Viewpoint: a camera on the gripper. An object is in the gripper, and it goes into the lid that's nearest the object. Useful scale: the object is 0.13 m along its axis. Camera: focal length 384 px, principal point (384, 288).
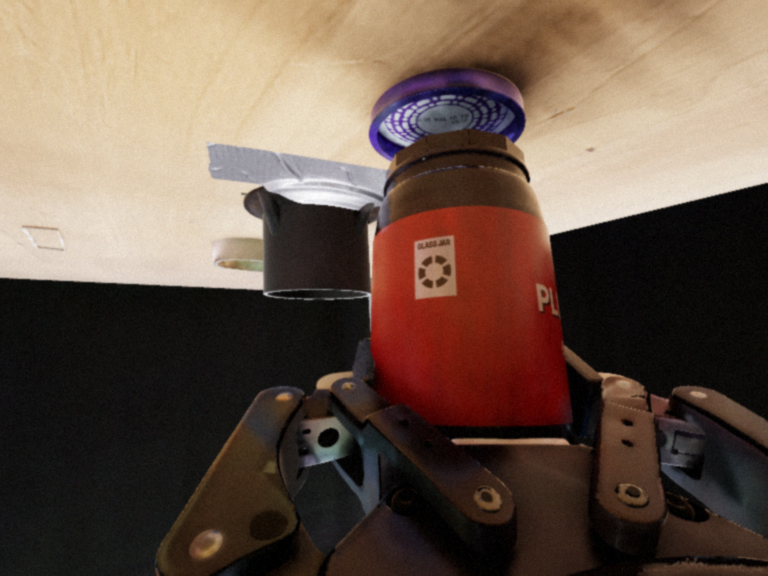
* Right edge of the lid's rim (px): (516, 128)
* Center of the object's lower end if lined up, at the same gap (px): (445, 167)
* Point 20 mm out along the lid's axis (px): (446, 180)
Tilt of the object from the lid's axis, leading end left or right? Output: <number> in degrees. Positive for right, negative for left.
-1
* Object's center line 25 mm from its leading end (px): (455, 223)
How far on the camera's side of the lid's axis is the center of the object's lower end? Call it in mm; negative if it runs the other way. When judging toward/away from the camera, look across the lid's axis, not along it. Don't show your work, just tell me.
-5.2
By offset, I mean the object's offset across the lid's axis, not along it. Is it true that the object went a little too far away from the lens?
Yes
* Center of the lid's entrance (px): (444, 136)
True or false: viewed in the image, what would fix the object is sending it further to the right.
False
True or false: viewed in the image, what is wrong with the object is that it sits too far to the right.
True
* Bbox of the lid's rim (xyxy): [377, 94, 516, 165]
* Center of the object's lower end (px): (453, 171)
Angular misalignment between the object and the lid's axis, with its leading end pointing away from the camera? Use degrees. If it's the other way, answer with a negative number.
9
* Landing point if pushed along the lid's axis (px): (451, 141)
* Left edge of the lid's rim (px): (377, 143)
